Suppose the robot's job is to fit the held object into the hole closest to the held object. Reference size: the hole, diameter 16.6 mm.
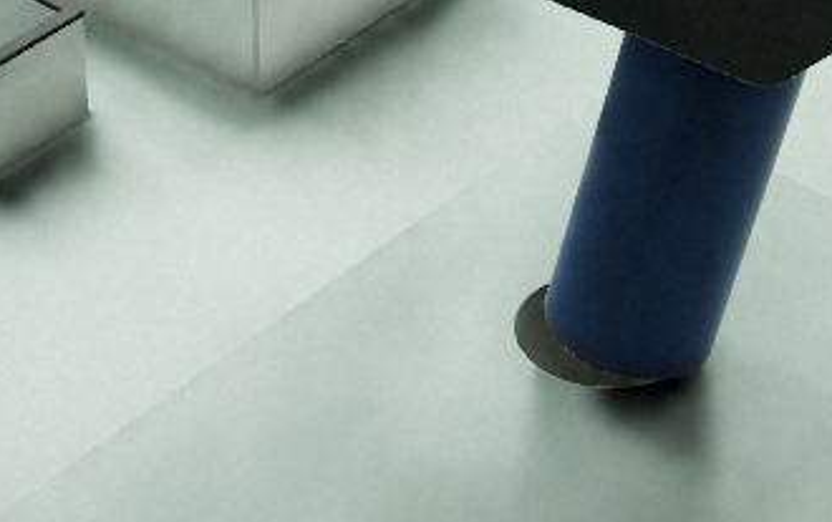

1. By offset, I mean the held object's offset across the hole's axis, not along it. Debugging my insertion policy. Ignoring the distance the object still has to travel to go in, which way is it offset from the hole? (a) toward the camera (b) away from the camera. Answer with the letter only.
a
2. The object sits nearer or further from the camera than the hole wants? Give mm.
Nearer, 3.9 mm.
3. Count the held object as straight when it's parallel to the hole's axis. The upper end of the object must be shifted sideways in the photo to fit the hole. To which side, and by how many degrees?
Left, 11°
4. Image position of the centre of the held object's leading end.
(627, 327)
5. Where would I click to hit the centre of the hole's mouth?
(606, 328)
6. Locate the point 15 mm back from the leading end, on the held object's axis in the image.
(669, 196)
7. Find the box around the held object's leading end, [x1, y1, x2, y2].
[542, 273, 711, 383]
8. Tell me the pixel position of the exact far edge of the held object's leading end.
(629, 275)
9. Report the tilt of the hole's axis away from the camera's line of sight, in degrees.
52°
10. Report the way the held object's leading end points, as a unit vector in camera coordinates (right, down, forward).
[-0.18, 0.75, 0.63]
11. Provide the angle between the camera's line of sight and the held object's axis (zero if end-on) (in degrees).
54°
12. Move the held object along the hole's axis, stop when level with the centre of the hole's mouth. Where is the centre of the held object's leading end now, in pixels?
(625, 356)
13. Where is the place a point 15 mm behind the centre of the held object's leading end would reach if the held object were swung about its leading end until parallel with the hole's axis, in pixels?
(636, 193)
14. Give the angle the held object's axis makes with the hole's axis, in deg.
11°
